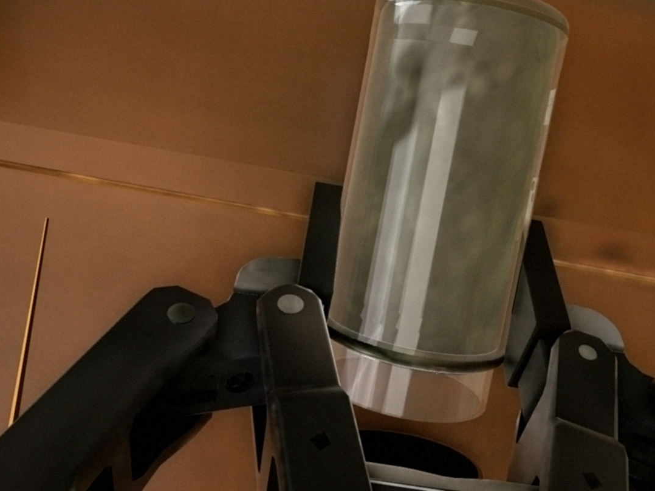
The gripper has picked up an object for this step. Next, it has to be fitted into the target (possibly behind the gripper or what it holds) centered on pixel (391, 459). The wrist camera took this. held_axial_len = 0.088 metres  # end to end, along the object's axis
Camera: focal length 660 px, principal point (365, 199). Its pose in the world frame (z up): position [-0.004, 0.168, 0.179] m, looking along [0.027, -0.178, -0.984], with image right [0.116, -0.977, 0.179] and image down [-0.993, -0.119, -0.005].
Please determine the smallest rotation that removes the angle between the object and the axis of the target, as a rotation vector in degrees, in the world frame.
[0, 6, 3]
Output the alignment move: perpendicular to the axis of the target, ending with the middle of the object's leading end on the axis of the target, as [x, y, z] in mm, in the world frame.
[0.0, -1.5, -6.5]
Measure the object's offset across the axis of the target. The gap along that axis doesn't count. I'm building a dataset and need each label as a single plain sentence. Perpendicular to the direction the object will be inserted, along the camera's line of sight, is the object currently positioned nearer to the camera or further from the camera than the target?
It is positioned nearer to the camera.
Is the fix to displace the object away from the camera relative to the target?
Yes
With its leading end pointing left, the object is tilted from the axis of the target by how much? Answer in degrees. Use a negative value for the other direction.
4
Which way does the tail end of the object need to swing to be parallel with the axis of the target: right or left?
Left
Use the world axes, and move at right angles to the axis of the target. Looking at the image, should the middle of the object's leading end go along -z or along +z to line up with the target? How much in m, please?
-z, 0.006 m
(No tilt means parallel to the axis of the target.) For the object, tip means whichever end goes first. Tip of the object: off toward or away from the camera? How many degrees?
Away, 5°
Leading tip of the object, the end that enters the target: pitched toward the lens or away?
Away
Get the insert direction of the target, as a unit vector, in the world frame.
[-1.00, 0.00, 0.01]
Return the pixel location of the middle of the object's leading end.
(400, 385)
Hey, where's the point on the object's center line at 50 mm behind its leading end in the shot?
(441, 174)
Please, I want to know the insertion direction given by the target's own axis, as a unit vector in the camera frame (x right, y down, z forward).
[-0.12, 0.99, -0.03]
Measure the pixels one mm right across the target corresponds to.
4.1
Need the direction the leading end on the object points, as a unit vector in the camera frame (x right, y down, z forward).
[-0.18, 0.98, 0.06]
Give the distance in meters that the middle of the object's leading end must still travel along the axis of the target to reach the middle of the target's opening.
0.019 m
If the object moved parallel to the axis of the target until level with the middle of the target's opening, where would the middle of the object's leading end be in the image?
(391, 469)
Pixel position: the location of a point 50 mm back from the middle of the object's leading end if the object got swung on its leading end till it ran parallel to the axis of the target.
(424, 173)
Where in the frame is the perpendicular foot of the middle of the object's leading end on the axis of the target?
(400, 378)
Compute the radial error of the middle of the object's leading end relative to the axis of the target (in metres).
0.007 m
